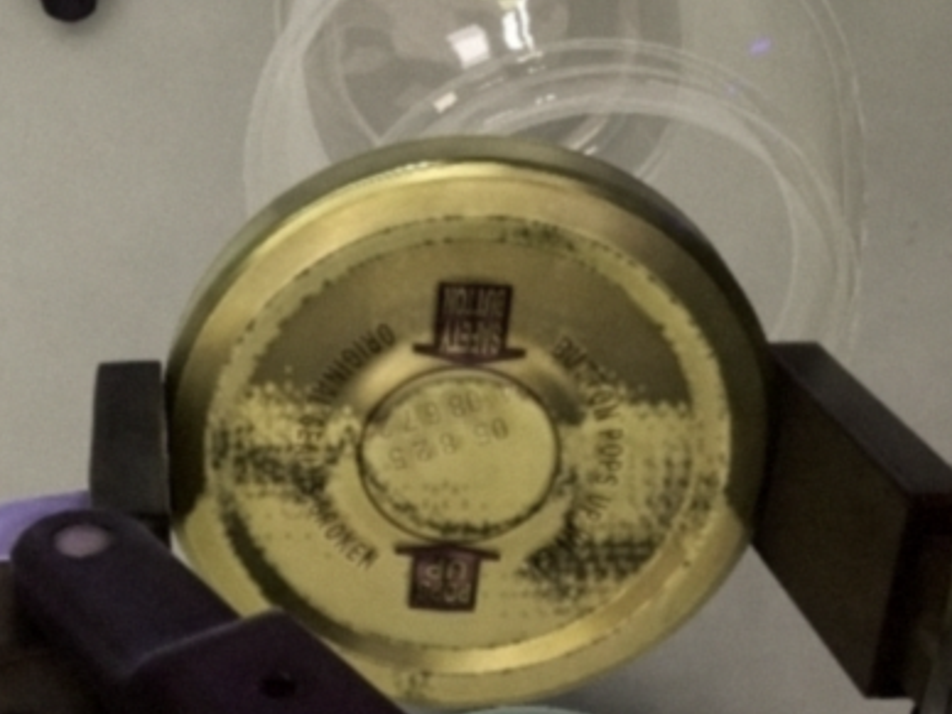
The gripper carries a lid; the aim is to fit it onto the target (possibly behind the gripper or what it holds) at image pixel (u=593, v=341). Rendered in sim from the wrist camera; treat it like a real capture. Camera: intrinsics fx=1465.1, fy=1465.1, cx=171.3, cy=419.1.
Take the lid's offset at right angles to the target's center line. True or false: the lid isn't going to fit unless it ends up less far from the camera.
True

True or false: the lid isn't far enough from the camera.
False

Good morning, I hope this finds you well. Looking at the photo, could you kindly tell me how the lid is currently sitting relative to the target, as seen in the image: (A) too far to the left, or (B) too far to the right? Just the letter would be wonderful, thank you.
A
